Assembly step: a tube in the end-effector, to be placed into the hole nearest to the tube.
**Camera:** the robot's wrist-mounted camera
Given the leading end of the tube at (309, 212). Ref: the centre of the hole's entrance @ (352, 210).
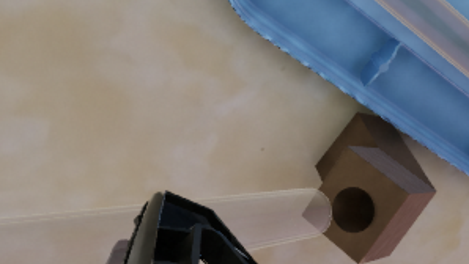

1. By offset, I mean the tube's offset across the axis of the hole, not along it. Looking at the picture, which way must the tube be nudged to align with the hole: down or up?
Down
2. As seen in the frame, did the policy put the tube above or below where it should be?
Above
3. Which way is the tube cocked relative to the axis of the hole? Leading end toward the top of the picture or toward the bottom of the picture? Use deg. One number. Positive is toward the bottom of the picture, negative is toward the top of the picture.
-1
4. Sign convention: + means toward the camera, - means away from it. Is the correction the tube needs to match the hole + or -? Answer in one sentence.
The correction is +.
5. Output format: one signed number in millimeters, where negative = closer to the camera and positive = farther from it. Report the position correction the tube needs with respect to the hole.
-1.6
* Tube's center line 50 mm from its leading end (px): (214, 227)
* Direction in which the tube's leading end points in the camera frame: [0.53, -0.08, 0.84]
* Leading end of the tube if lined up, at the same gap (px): (314, 214)
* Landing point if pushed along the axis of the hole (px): (348, 208)
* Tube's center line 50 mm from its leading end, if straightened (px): (214, 223)
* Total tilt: 1 deg
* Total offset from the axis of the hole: 1.8 mm
